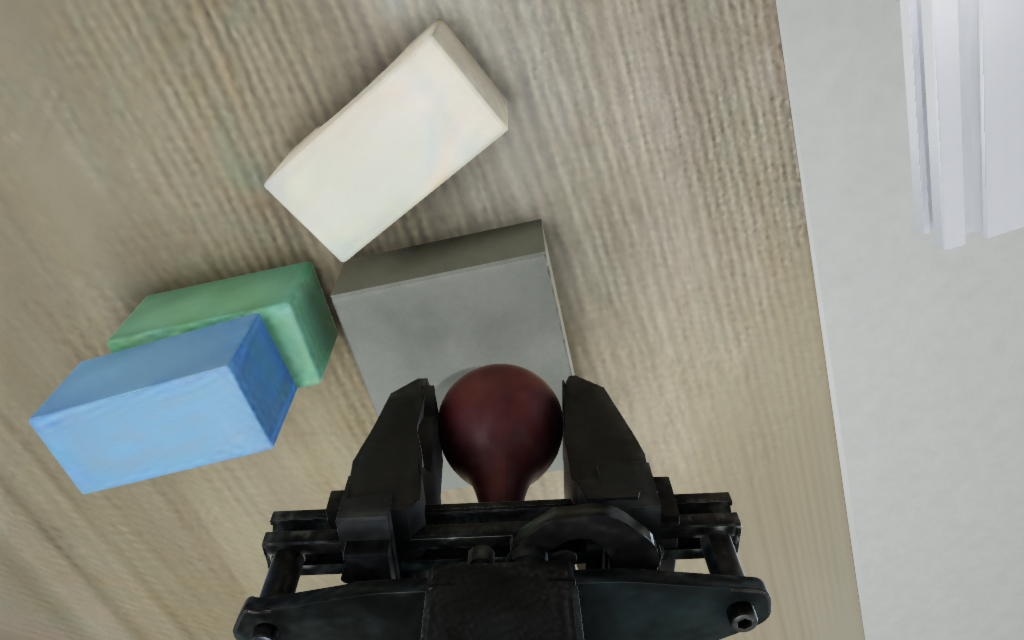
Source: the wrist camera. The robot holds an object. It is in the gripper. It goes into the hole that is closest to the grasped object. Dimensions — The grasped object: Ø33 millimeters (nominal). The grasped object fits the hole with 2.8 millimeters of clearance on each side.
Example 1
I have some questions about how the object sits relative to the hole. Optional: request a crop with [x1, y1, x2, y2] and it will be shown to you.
[330, 130, 770, 570]
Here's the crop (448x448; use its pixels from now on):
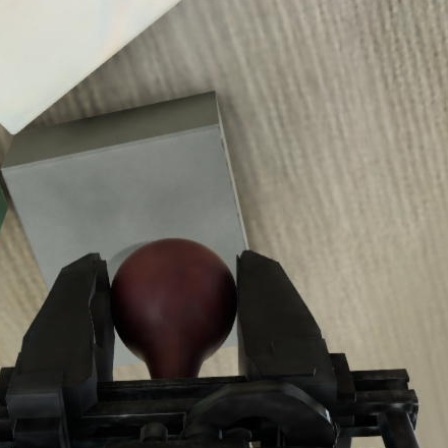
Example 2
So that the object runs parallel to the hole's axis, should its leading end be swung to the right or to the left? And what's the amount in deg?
0 degrees
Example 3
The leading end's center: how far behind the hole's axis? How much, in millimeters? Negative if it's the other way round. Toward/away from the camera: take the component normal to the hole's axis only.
-25.7
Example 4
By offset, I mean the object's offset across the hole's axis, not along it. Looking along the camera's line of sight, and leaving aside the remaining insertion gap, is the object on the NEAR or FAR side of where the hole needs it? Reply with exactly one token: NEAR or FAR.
NEAR
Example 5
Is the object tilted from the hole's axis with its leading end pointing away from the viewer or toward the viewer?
Toward
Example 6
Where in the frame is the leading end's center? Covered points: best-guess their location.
[173, 277]
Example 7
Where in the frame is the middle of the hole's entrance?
[158, 291]
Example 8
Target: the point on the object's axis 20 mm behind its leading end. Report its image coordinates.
[173, 332]
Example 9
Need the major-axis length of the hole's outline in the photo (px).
122
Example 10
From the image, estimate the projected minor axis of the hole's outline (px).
98
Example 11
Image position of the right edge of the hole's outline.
[219, 292]
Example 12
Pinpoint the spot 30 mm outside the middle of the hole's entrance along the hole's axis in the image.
[157, 356]
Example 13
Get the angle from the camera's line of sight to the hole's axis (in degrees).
37
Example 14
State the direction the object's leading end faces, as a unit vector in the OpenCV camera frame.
[-0.02, -0.59, 0.81]
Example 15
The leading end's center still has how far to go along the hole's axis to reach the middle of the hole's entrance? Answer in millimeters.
27.6 mm
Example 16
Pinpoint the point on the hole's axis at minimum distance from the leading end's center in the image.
[157, 350]
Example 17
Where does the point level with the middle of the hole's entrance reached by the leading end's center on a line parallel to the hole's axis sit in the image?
[173, 222]
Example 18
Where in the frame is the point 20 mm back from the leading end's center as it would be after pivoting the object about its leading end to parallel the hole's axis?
[173, 326]
